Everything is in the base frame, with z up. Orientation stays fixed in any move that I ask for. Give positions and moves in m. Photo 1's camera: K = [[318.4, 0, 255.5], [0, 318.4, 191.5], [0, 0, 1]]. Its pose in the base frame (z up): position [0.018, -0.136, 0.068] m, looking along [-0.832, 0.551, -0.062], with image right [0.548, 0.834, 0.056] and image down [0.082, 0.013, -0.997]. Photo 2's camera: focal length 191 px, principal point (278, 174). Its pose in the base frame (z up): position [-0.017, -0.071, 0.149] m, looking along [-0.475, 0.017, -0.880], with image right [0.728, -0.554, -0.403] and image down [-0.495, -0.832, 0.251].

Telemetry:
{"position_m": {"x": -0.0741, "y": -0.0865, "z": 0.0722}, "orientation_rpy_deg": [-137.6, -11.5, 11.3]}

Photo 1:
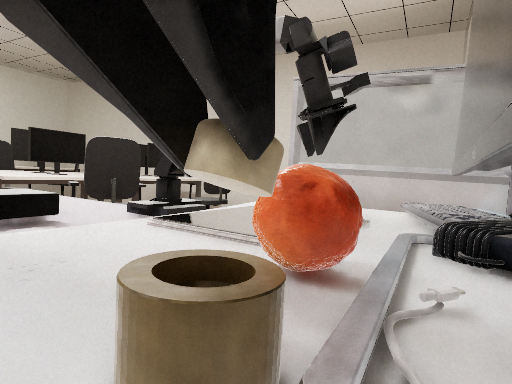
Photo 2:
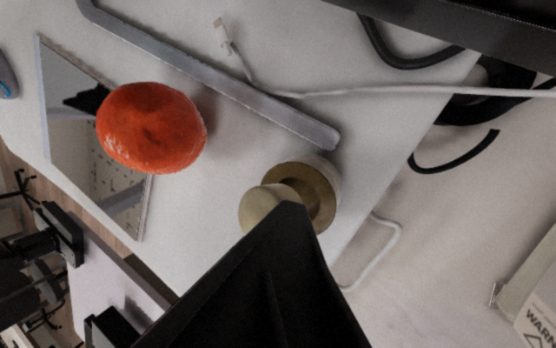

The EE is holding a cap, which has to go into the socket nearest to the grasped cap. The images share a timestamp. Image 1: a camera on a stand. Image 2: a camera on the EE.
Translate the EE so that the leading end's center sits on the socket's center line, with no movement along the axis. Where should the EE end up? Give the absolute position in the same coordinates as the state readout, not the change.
{"x": -0.0798, "y": -0.0907, "z": 0.0722}
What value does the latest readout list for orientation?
[-137.6, -11.5, 11.3]
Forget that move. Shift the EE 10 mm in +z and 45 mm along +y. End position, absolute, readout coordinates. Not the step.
{"x": -0.0741, "y": -0.0415, "z": 0.0822}
